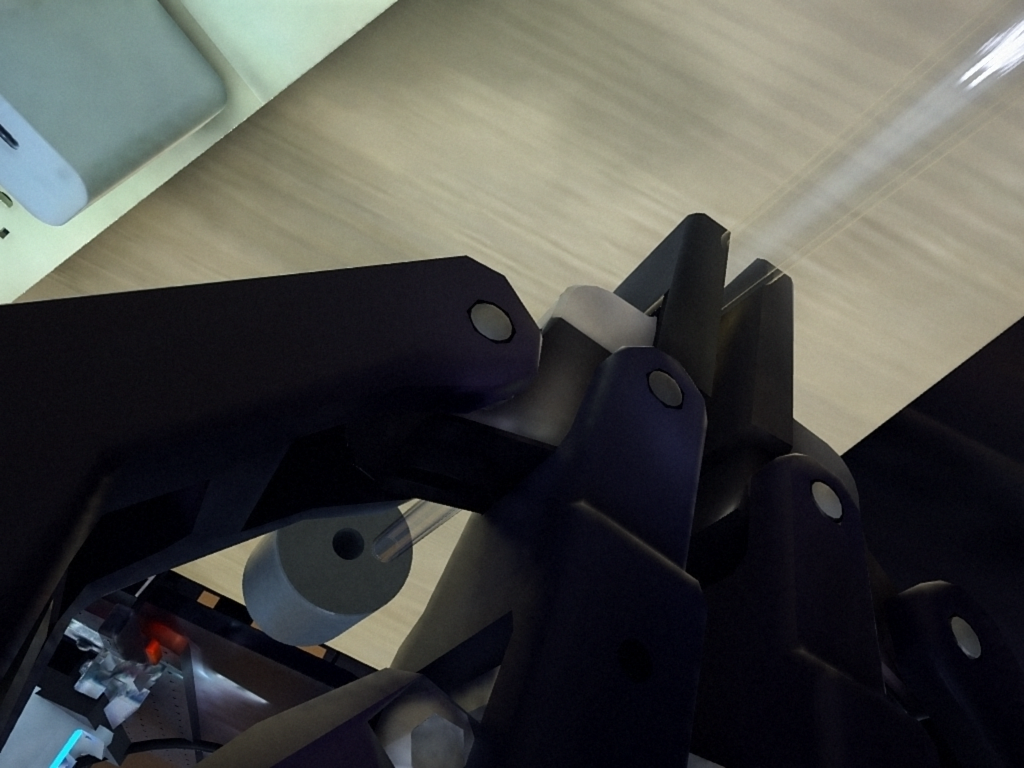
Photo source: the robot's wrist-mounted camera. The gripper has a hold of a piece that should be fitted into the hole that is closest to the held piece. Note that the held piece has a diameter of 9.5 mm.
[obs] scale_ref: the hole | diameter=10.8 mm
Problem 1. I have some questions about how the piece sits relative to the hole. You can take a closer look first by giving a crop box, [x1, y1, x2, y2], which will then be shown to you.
[290, 480, 450, 640]
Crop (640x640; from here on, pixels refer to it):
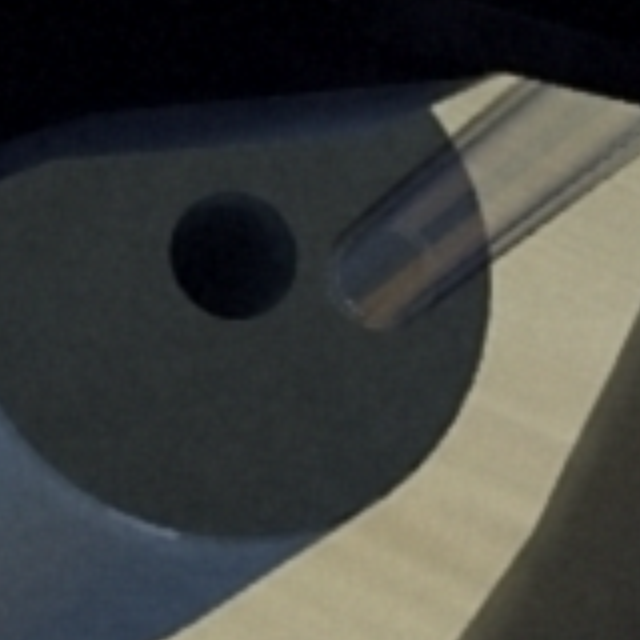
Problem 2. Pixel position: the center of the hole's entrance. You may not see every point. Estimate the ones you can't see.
(234, 254)
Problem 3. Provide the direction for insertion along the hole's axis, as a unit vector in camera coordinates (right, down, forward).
[-0.51, 0.47, 0.72]
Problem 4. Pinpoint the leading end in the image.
(381, 273)
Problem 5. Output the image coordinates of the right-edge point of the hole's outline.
(297, 266)
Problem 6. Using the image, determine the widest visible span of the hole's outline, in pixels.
133 px
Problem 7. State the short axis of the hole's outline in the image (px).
124 px
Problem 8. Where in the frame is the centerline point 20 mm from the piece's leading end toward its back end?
(458, 211)
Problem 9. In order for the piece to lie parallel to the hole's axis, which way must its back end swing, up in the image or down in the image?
Up
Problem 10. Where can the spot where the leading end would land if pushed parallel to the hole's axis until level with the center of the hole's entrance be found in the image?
(370, 282)
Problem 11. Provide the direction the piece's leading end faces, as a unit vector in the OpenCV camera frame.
[-0.44, 0.42, 0.79]
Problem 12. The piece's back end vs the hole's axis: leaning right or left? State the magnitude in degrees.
Left, 4°
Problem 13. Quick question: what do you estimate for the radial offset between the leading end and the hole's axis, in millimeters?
11.8 mm
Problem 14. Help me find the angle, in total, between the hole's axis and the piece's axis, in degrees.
6°
